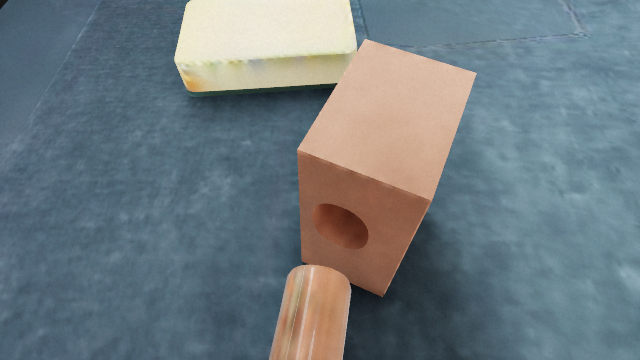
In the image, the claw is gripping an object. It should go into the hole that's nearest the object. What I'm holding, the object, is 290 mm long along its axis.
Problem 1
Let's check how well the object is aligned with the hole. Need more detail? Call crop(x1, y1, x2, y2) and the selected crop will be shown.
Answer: crop(140, 60, 440, 360)
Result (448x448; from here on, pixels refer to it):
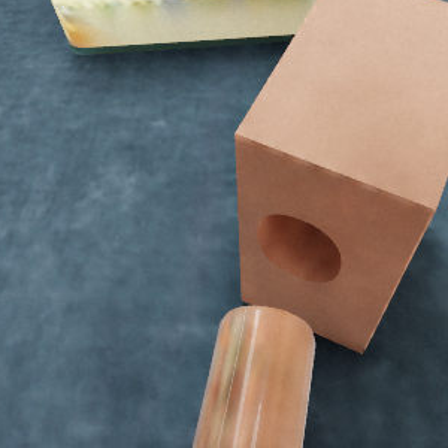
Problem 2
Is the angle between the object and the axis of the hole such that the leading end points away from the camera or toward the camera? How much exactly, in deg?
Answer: 6 degrees away
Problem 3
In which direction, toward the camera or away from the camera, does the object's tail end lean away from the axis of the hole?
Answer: toward
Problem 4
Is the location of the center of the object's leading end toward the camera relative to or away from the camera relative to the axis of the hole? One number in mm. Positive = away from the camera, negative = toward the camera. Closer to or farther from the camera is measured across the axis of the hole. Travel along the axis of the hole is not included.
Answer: -5.4
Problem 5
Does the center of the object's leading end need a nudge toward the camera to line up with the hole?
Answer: no
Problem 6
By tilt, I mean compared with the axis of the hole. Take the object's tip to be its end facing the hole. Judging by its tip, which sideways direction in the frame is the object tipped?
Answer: Left
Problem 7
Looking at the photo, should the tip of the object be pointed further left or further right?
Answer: It should be pointed further right.
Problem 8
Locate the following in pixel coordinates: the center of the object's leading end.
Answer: (268, 332)
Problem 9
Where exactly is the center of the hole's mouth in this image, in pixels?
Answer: (298, 250)
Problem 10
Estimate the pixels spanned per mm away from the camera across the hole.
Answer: 1.7
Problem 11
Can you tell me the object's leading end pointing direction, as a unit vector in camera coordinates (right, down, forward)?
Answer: [0.17, -0.78, 0.60]
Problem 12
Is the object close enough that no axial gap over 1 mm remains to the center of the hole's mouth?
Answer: no
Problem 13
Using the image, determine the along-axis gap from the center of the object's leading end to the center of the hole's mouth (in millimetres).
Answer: 23.6
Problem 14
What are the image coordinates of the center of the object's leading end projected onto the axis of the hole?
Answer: (257, 335)
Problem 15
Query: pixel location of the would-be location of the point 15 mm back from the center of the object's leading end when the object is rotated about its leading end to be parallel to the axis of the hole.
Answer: (238, 396)
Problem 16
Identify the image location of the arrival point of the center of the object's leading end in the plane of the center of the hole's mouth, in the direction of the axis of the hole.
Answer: (309, 245)
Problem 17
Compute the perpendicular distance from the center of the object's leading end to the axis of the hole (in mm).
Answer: 5.7
